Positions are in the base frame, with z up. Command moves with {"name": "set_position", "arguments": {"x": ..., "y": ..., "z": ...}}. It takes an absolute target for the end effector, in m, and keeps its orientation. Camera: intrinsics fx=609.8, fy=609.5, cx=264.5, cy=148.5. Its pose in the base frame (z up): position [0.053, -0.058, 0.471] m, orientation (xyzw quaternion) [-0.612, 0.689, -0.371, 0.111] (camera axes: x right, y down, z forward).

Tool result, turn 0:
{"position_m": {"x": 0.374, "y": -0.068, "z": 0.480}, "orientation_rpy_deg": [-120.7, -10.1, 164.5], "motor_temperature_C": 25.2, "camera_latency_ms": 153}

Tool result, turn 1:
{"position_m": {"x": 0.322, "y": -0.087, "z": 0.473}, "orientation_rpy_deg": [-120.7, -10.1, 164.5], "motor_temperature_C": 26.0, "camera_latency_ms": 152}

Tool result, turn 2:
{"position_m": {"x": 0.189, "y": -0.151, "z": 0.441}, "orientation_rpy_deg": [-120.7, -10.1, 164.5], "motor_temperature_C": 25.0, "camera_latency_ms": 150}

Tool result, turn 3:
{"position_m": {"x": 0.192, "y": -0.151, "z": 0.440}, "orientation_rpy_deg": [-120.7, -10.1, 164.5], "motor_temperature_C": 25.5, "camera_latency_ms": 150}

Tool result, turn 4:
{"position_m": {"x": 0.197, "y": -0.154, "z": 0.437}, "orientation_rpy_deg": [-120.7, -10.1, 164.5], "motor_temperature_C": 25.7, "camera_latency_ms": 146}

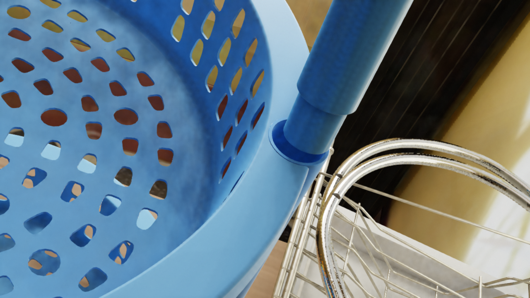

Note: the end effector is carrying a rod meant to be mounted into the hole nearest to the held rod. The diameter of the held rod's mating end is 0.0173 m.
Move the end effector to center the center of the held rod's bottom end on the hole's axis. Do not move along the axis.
{"name": "set_position", "arguments": {"x": 0.198, "y": -0.152, "z": 0.437}}

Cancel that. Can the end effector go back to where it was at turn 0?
{"name": "set_position", "arguments": {"x": 0.374, "y": -0.068, "z": 0.480}}
